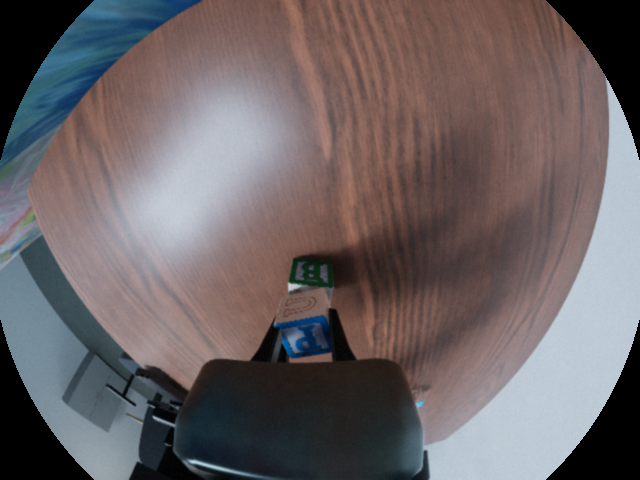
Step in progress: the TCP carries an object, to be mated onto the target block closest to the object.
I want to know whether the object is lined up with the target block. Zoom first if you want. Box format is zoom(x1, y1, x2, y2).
zoom(220, 260, 350, 390)
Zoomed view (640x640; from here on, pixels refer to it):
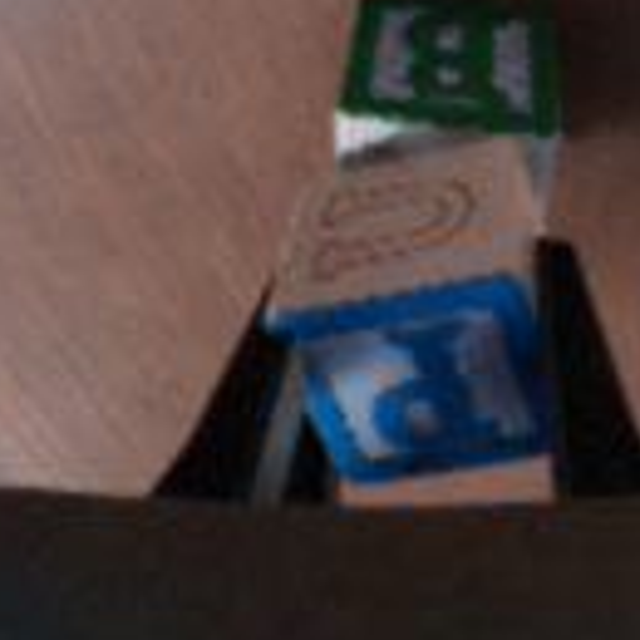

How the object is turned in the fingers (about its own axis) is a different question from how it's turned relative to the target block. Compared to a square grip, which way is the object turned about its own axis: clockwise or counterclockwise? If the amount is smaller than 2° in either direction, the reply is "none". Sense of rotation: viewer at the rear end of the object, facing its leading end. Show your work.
Across its leading end, its midline runs from (335, 263) to (543, 220)
Square in the fingers, that would run from (330, 247) to (546, 237)
So it's rolled about 11° counterclockwise
Answer: Counterclockwise

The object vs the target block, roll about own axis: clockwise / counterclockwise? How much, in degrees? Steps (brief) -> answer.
Across its leading end, its midline runs from (335, 263) to (543, 220)
Matched to the target block, that would run from (329, 230) to (545, 253)
So it's rolled about 22° counterclockwise
Answer: 22° counterclockwise

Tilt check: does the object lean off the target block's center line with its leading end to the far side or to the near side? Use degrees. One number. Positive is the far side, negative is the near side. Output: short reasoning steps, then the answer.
Leading end at (437, 243)
30 mm back along its center line: (424, 390)
If it were straight, that would be at (424, 418)
The difference has a component of 24.7 px to the near side
At about 4.6 px/mm, that's 24.7 / 4.6 = 5.4 mm
Its rear end leans asin(5.4 / 30) = 10° that way, so its leading end points to the far side
Answer: 10

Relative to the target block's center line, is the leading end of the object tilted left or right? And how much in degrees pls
1° right

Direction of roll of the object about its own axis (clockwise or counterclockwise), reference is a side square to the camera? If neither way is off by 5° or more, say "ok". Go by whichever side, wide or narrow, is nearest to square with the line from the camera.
Counterclockwise

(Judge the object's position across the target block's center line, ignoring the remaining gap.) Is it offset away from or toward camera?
Away

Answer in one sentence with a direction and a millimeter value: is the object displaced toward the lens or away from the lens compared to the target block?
It is displaced 3.0 mm away from the lens.
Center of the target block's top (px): (439, 202)
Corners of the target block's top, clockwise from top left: (335, 110), (560, 132), (530, 281), (331, 262)
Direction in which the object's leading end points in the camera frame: [0.01, -0.33, 0.94]
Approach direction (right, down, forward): [0.02, -0.49, 0.87]
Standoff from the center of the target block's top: 5.1 mm
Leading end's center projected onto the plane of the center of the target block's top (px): (439, 217)
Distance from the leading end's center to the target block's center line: 3.1 mm
